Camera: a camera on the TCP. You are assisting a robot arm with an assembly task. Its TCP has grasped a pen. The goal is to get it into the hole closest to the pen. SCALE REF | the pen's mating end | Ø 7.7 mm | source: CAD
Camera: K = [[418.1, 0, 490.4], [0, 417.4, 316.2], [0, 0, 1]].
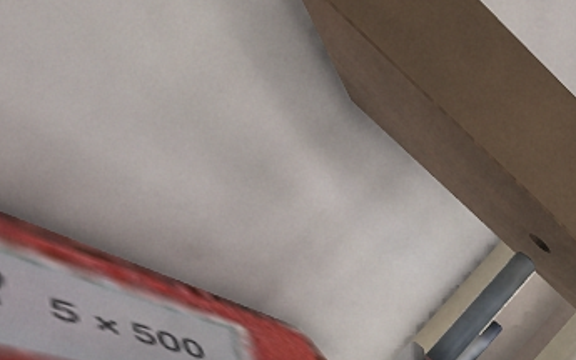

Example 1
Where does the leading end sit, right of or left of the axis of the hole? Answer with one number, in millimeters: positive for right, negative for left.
+0.4
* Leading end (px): (527, 259)
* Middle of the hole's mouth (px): (539, 243)
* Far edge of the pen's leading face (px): (524, 261)
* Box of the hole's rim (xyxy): [529, 233, 550, 253]
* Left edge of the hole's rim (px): (529, 233)
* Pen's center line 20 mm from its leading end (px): (483, 309)
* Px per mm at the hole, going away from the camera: 0.8
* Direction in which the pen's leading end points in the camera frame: [0.66, -0.75, 0.11]
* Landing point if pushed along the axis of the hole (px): (541, 244)
